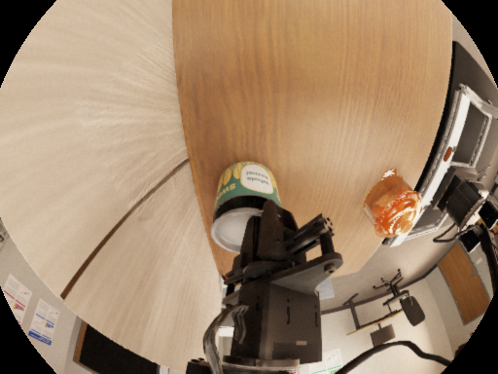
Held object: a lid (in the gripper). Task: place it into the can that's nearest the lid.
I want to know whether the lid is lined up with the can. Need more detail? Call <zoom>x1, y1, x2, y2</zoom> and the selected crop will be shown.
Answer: <zoom>190, 140, 320, 270</zoom>
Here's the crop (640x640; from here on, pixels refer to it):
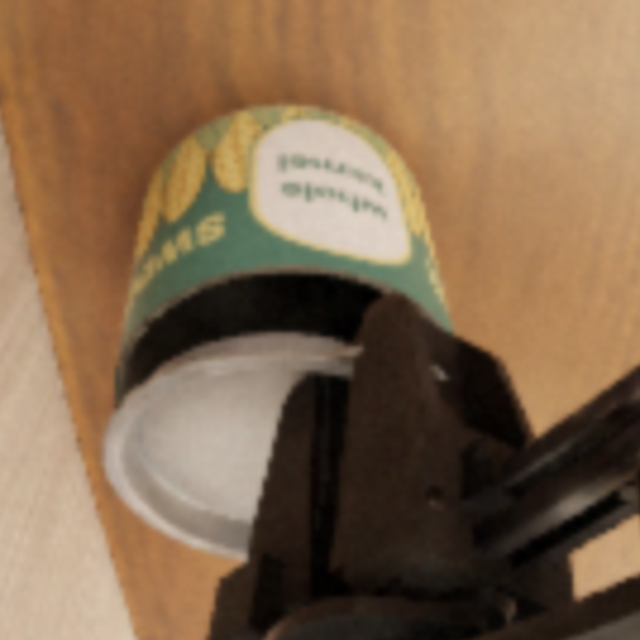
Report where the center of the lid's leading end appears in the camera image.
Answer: [288, 440]
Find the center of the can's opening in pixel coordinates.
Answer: [289, 401]
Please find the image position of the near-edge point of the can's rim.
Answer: [284, 270]
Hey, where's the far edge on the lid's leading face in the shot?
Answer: [292, 522]
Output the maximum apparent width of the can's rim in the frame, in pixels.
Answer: 331 px
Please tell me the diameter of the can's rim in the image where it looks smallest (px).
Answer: 227 px
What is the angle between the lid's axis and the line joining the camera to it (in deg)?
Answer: 54°
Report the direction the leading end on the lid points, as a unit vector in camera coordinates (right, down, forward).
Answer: [0.04, -0.66, 0.75]
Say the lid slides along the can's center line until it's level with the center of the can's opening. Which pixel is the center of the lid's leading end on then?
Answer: [288, 418]
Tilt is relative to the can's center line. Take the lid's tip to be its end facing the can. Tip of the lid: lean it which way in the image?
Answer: Left
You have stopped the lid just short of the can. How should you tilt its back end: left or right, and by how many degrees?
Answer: Right, 4°
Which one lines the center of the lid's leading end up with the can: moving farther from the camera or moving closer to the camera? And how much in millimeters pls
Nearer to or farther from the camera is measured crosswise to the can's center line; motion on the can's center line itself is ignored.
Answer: Closer, 4.6 mm
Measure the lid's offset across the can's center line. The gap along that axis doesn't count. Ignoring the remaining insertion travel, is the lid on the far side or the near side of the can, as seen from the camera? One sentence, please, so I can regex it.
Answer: It is on the far side.
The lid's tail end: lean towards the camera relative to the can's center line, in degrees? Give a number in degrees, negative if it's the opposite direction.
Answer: -4
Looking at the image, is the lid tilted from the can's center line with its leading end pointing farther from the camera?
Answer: No
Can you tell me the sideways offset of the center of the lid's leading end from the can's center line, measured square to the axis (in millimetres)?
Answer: 4.6 mm
